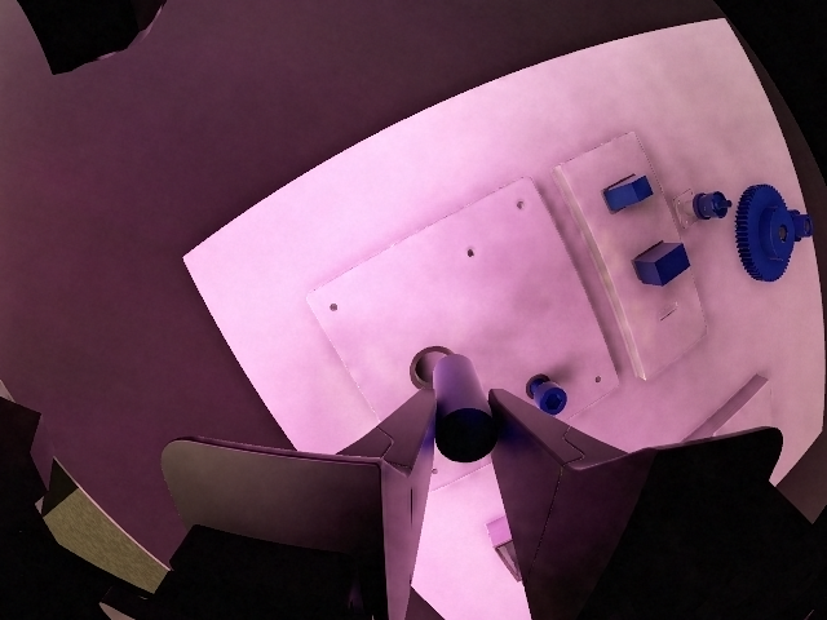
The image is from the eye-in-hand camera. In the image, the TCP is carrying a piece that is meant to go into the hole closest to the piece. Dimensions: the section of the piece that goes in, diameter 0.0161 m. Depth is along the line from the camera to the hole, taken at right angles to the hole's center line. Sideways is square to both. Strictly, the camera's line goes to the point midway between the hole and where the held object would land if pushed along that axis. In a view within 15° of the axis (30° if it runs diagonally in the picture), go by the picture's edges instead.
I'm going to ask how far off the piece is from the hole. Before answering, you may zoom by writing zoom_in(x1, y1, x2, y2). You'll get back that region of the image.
zoom_in(380, 310, 550, 480)
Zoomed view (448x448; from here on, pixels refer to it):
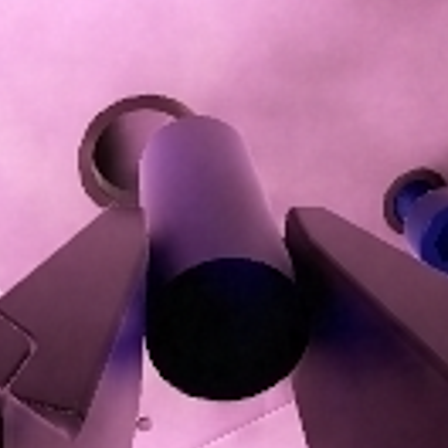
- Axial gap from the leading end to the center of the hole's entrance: 21 mm
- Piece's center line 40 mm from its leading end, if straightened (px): [250, 286]
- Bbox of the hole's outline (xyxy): [92, 110, 195, 208]
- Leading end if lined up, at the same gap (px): [158, 204]
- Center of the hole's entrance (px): [144, 160]
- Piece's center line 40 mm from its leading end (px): [221, 292]
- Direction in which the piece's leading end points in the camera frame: [0.04, -0.16, 0.99]
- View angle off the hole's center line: 19°
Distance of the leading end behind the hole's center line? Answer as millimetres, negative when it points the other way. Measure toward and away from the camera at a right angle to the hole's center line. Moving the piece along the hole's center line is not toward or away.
-3
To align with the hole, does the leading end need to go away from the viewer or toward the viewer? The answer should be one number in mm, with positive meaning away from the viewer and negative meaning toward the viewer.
3
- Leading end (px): [196, 168]
